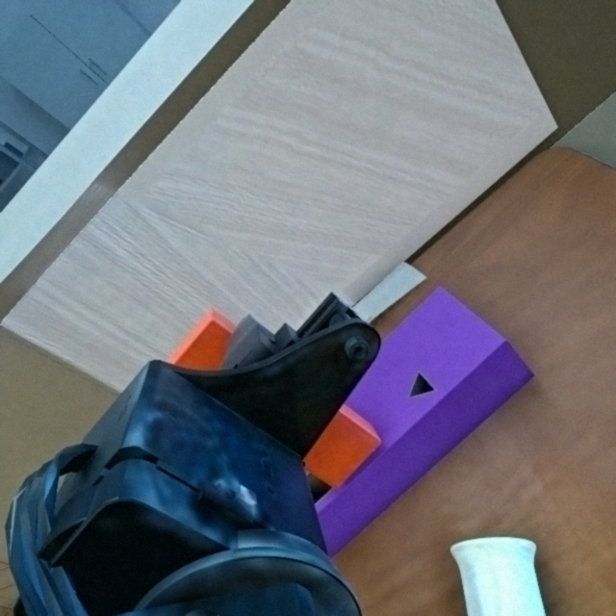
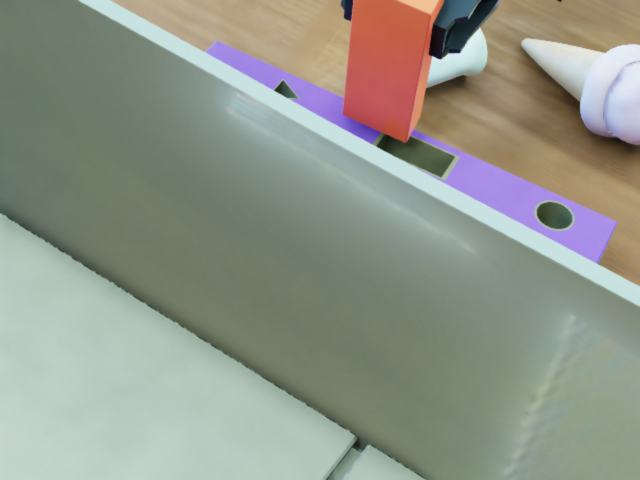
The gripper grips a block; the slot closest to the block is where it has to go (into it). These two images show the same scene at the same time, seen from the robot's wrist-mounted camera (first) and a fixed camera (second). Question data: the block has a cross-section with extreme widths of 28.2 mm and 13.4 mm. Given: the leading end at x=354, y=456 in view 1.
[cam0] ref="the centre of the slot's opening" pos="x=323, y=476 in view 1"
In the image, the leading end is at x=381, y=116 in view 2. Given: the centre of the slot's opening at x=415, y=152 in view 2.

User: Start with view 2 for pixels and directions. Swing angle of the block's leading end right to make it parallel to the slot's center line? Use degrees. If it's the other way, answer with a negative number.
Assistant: -2
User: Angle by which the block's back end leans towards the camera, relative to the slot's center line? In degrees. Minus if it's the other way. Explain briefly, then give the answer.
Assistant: If it were straight, the block would be seen about 48° from end-on
It's seen about 31° from end-on
Its back end leans 48 - 31 = 17° closer to the camera, so its leading end points farther from the camera
Answer: 17
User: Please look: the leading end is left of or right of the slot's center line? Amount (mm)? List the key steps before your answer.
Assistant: Leading end at x=381, y=116, slot at x=415, y=152
Gap along the axis ≈ 4.1 mm
Pushed straight in, it lands at x=379, y=123
Its miss has a component of 41.9 px left
Scale that way ≈ 2.52 px/mm
Offset = 41.9 / 2.52 = 16.6 mm
Answer: Left, 16.6 mm
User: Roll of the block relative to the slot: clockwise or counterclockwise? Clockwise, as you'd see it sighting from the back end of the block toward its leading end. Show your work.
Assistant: Across its leading end, its midline runs from x=349, y=102 to x=413, y=130
Matched to the slot, that would run from x=349, y=101 to x=412, y=131
So it's rolled about 2° counterclockwise
Answer: Counterclockwise
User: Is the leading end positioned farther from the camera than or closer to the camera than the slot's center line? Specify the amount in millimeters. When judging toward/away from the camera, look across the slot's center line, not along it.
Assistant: Farther, 10.9 mm
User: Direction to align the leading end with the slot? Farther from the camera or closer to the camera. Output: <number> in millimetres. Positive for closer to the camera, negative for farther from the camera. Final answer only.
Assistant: 10.9
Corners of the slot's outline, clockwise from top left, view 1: x=296, y=485, x=339, y=443, x=353, y=468, x=307, y=511
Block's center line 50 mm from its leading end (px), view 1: x=265, y=395
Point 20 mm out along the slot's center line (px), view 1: x=295, y=464
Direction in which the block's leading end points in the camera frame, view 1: [0.73, 0.59, 0.35]
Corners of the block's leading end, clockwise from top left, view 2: x=356, y=89, x=420, y=117, x=406, y=143, x=341, y=115
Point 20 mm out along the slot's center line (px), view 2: x=425, y=114
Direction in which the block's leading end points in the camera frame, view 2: [-0.03, 0.42, 0.91]
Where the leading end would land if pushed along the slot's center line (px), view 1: x=360, y=459
